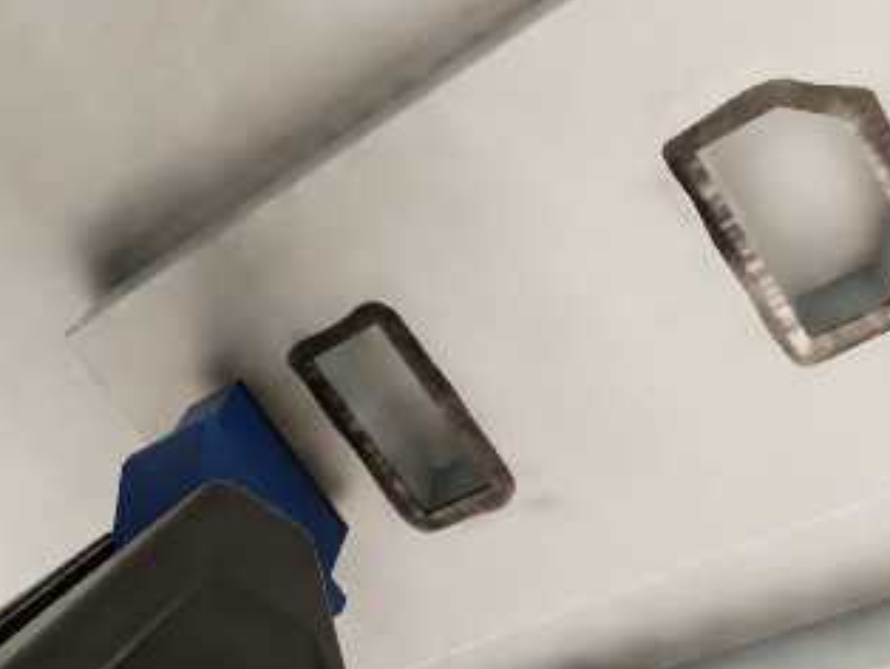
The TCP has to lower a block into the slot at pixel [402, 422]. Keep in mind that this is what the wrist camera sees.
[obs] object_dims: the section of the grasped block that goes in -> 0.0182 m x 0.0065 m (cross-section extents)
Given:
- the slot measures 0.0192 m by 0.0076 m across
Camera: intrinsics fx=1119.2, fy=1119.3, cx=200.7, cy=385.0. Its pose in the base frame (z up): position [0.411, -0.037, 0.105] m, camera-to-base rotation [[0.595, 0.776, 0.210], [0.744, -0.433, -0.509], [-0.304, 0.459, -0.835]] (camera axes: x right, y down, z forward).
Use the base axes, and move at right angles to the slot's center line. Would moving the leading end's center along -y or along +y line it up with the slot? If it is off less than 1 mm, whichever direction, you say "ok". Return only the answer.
+y
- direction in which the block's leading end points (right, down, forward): [0.32, -0.45, 0.83]
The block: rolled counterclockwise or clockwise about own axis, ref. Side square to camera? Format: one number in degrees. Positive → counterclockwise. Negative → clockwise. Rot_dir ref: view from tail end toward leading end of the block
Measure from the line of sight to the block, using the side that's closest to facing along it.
-31
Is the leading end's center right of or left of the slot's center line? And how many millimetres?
left, 9.9 mm
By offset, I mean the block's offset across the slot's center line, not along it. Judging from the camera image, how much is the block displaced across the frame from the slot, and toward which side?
9.9 mm toward the left
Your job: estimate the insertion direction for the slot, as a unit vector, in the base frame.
[0.00, 0.00, -1.00]
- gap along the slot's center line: 2.5 mm
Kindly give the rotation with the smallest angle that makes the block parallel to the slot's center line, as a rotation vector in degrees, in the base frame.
[-1, 1, 0]
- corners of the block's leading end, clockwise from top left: (188, 406), (241, 378), (349, 528), (295, 551)
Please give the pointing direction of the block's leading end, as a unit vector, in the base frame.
[0.02, 0.01, -1.00]
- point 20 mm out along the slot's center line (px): (362, 549)
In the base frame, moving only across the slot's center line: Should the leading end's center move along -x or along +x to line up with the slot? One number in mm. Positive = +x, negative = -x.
2.9
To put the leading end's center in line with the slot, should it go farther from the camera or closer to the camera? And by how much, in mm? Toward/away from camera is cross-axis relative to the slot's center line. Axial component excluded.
closer, 8.6 mm
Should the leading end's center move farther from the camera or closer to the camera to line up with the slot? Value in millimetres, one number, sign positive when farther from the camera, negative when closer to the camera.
-8.6
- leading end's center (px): (269, 467)
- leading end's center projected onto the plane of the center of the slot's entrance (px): (275, 454)
